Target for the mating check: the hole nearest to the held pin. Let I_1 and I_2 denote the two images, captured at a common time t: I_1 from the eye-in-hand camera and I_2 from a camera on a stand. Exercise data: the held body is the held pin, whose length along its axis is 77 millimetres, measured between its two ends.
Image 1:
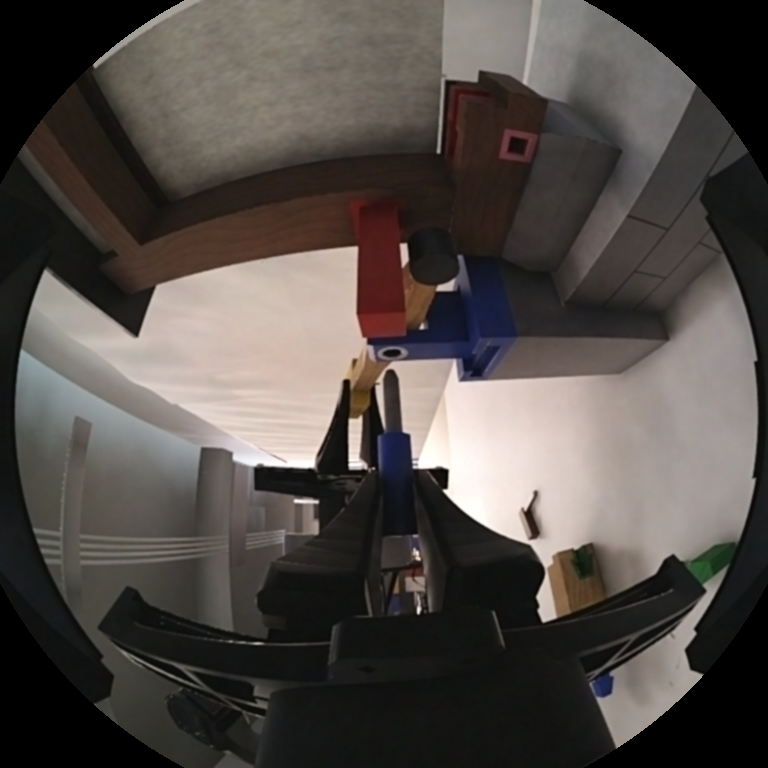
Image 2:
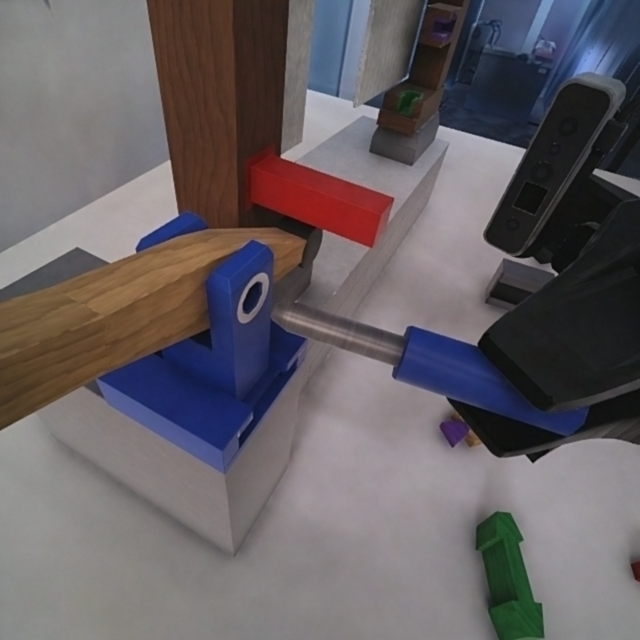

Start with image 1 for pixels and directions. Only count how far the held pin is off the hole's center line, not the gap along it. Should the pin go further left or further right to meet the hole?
right
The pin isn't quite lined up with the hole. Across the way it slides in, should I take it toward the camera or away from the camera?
toward
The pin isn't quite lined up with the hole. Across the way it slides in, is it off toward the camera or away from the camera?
away
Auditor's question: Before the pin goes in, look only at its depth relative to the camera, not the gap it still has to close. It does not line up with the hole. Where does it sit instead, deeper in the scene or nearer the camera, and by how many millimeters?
Deeper in the scene, 2.6 mm
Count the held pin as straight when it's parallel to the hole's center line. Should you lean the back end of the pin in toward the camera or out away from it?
away
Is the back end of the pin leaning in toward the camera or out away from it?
toward
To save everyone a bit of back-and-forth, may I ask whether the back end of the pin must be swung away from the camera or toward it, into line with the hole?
Away
